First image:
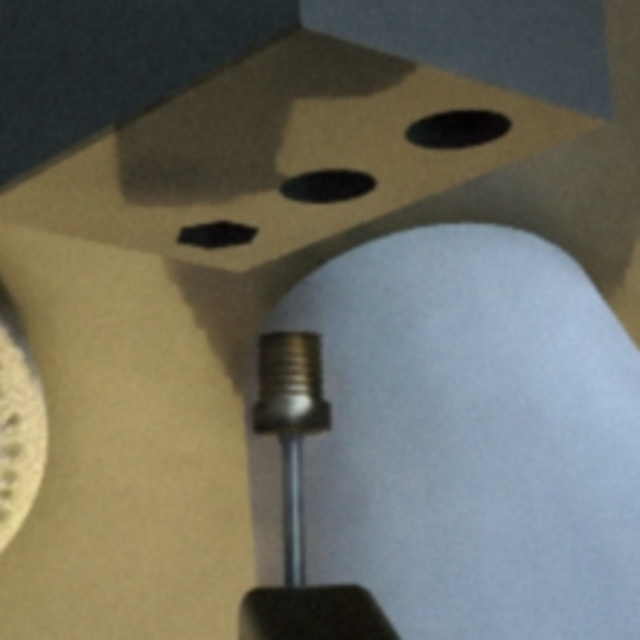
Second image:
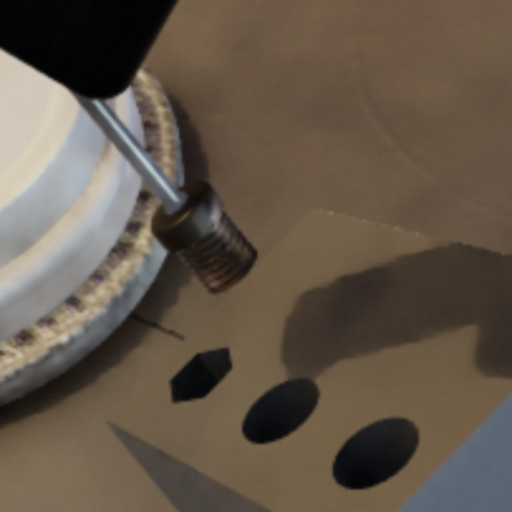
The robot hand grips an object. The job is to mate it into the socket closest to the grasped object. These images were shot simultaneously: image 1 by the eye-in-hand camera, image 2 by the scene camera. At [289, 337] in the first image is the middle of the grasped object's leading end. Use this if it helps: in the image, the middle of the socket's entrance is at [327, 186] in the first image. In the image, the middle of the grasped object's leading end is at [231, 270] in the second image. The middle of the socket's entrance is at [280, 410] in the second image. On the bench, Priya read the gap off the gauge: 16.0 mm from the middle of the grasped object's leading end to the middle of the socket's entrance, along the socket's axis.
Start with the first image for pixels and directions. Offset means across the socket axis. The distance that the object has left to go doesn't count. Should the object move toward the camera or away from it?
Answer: away
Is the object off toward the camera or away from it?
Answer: toward
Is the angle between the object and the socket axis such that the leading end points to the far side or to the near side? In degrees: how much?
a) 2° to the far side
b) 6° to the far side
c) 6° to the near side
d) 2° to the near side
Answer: c
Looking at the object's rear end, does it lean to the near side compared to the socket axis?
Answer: no
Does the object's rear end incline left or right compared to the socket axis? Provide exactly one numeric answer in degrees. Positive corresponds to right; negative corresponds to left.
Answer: -1
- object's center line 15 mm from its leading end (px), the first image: [293, 491]
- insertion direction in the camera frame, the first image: [0.00, -0.97, 0.23]
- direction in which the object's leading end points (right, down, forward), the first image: [0.00, -0.99, 0.13]
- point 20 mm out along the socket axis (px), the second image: [185, 278]
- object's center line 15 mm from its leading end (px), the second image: [143, 164]
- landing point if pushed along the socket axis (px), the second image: [304, 376]
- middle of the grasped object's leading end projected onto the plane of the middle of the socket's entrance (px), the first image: [282, 181]
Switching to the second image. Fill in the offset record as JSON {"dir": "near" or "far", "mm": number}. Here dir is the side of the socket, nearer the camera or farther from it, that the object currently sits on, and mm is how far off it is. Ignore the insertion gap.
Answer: {"dir": "far", "mm": 2.7}
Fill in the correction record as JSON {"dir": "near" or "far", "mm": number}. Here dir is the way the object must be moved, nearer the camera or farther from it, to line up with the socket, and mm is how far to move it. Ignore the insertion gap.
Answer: {"dir": "near", "mm": 2.7}
